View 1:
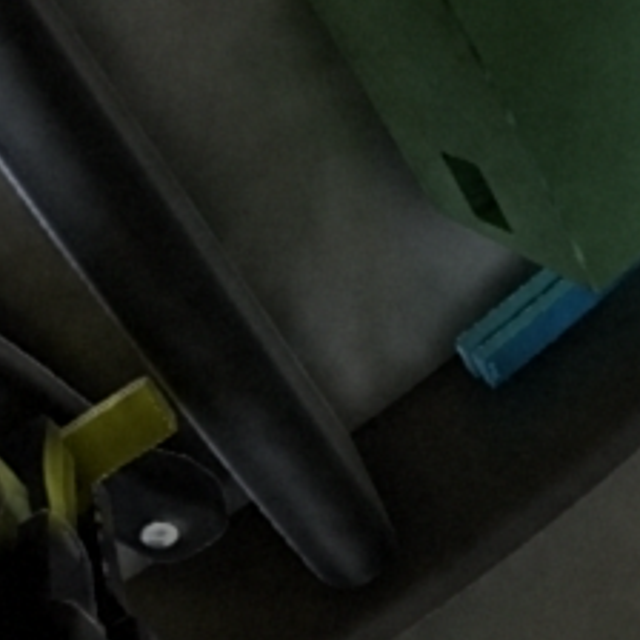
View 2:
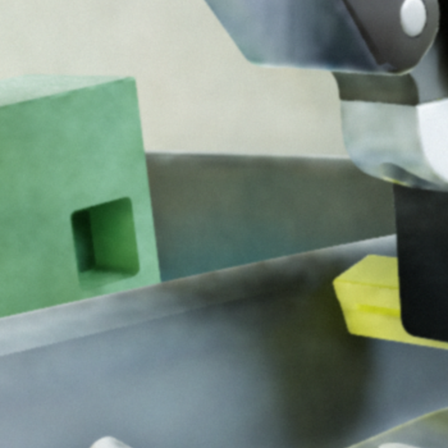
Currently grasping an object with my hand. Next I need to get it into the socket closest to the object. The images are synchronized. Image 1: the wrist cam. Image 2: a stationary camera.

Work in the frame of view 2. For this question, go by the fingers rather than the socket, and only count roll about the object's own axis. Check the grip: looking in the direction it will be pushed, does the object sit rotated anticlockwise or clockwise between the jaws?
It sits rotated anticlockwise between the jaws.

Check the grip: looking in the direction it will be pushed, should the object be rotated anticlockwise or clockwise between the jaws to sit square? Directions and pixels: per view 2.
It should be rotated clockwise between the jaws.

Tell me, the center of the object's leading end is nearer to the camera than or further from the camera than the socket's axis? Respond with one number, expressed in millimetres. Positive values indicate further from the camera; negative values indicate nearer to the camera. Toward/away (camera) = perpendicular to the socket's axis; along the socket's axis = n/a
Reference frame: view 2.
0.4

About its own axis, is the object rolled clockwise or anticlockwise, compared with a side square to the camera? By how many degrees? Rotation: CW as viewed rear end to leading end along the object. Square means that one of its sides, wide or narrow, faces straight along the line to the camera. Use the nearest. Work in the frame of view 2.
34° anticlockwise

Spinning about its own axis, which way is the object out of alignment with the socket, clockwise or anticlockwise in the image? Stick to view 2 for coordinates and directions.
It's out anticlockwise.

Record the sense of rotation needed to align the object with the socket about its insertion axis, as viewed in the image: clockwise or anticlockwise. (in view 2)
clockwise
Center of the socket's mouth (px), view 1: (476, 192)
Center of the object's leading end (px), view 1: (162, 400)
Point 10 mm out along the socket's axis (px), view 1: (430, 226)
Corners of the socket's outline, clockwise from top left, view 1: (438, 150), (477, 164), (515, 236), (475, 217)
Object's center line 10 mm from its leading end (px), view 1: (112, 432)
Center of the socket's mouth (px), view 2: (105, 243)
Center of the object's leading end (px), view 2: (357, 294)
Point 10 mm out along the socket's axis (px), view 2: (141, 248)
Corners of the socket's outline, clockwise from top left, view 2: (69, 212), (130, 195), (140, 274), (80, 293)
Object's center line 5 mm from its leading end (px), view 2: (380, 297)
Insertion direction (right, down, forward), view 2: [-0.68, -0.06, 0.73]
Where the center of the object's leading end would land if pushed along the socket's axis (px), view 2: (105, 261)
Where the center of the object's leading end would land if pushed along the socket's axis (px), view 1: (466, 186)
